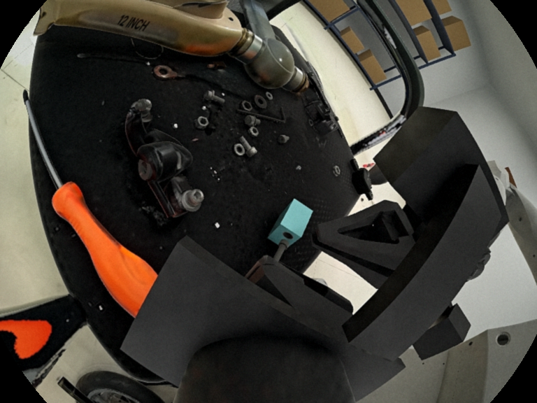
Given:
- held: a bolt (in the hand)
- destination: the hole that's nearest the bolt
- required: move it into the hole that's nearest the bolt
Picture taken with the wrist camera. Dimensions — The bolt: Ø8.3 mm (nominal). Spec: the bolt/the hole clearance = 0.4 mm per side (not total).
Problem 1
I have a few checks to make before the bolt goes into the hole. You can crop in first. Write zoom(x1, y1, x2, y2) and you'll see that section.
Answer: zoom(220, 180, 320, 280)
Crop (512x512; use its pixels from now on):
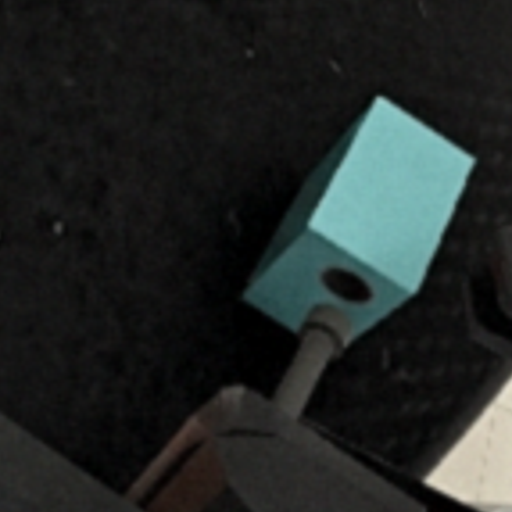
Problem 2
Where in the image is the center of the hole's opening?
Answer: [346, 285]
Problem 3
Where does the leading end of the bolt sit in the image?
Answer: [332, 319]
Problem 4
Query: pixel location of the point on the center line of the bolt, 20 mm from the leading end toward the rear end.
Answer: [284, 406]
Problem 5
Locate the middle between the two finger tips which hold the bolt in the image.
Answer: [252, 447]
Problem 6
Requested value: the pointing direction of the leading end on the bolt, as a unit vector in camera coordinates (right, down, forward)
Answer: [0.41, -0.53, 0.74]
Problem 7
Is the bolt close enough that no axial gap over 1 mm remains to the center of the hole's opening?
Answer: No
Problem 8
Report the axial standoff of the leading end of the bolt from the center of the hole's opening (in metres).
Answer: 0.0081 m
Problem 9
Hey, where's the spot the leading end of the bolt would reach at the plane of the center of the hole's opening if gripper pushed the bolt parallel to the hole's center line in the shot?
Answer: [351, 281]
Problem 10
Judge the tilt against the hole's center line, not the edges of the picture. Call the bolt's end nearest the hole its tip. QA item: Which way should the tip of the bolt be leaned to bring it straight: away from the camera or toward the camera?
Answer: The tip should be leaned 12° toward the camera.
